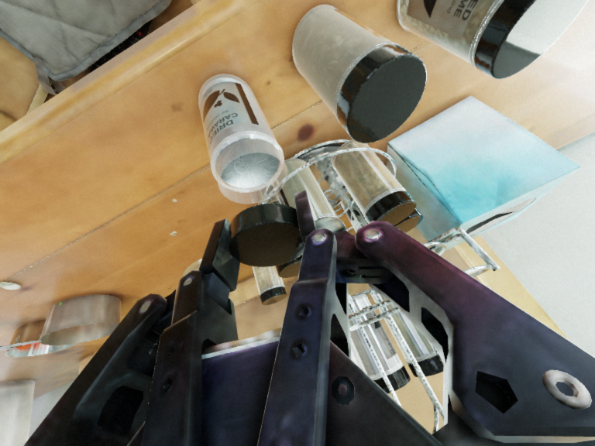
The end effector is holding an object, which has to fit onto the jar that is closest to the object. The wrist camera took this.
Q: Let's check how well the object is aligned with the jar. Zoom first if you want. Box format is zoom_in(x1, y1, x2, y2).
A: zoom_in(180, 90, 360, 270)
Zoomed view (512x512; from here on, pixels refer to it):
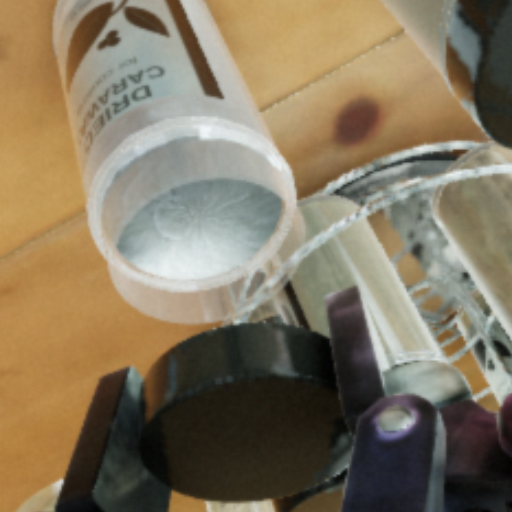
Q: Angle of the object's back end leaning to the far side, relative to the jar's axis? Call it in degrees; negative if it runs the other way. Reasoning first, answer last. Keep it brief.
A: Leading end at (252, 397)
10 mm back along its center line: (256, 437)
If it were straight, that would be at (266, 438)
The difference has a component of 2.6 px to the near side
At about 2.38 px/mm, that's 2.6 / 2.38 = 1.1 mm
Its back end leans asin(1.1 / 10) = 6° that way, so its leading end points to the far side
Answer: -6
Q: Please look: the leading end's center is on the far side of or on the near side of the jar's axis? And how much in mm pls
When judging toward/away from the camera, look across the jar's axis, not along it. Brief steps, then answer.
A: Leading end at (252, 397), jar at (212, 257)
Gap along the axis ≈ 24.2 mm
Pushed straight on, it lands at (223, 310)
Its miss has a component of 53.9 px to the far side
Scale that way ≈ 3.23 px/mm
Offset = 53.9 / 3.23 = 16.7 mm
Answer: far side, 16.7 mm
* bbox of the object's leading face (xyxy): [140, 321, 356, 455]
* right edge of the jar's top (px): (306, 229)
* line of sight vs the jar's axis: 45 degrees
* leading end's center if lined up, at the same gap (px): (244, 349)
